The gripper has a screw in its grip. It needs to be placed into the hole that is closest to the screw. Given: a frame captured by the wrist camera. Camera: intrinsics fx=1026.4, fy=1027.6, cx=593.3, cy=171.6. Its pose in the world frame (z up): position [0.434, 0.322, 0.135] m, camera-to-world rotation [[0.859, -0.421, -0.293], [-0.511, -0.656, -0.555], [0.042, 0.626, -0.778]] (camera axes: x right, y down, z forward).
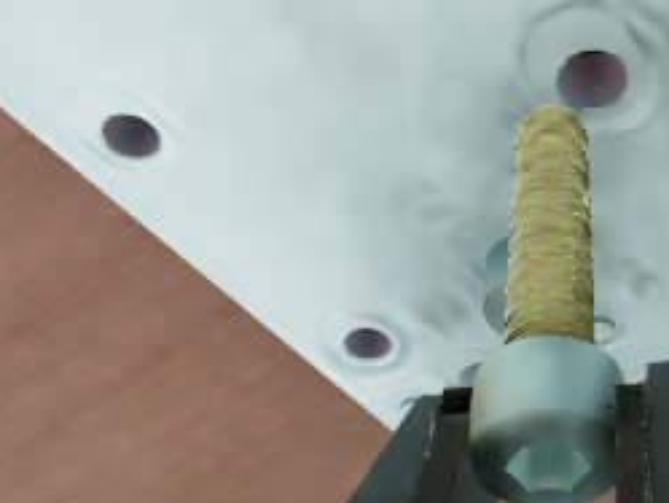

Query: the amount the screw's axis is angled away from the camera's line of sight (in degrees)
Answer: 36.4
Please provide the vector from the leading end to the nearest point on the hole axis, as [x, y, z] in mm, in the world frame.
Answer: [3.8, -3.0, 0.0]
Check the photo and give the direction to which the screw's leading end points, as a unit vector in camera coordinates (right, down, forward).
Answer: [-0.03, -0.63, 0.78]
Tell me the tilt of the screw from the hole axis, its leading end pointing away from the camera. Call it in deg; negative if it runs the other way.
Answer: -0.1
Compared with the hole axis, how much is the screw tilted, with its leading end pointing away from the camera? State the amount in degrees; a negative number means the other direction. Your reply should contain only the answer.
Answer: -0.1
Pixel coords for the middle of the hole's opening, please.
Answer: [593, 81]
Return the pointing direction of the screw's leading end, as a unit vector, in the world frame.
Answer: [0.01, -0.01, -1.00]
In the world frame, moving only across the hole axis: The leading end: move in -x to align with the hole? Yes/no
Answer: No
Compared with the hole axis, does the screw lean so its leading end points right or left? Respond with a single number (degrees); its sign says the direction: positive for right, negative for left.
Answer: 0.9
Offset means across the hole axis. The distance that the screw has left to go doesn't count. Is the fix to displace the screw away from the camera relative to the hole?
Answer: Yes
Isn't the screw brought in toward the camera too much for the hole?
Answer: Yes
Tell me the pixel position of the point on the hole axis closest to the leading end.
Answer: [597, 129]
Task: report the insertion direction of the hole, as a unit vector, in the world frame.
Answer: [0.00, 0.00, -1.00]
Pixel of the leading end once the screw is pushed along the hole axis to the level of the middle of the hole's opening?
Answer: [551, 77]
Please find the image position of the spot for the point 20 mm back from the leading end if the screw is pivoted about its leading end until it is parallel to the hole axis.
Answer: [555, 252]
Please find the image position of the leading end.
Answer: [552, 125]
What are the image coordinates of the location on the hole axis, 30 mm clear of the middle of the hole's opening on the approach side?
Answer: [606, 259]
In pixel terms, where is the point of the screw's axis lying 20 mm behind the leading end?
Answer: [551, 252]
